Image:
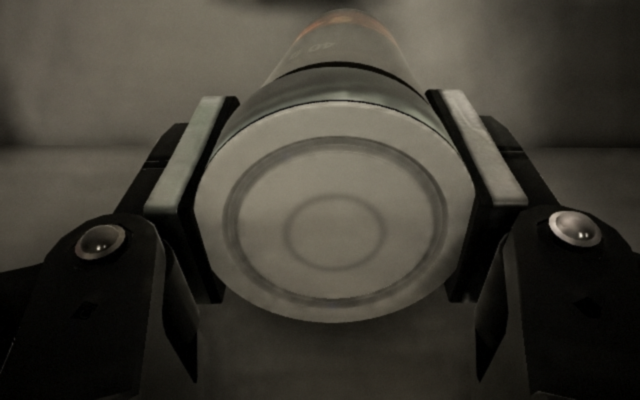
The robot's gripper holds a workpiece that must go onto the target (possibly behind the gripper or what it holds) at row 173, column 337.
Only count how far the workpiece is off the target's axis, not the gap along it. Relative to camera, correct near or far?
Far
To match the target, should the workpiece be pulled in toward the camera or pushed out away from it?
Pushed out
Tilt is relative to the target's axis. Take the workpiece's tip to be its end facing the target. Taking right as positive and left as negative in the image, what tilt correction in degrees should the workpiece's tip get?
4°
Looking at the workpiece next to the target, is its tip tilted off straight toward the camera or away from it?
Its tip is tilted off toward the camera.
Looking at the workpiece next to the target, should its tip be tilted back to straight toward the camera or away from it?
Its tip should be tilted back away from the camera.
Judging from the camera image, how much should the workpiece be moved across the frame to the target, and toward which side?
0.7 mm toward the right
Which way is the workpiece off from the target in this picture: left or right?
left
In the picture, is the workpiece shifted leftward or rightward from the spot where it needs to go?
It's shifted leftward.
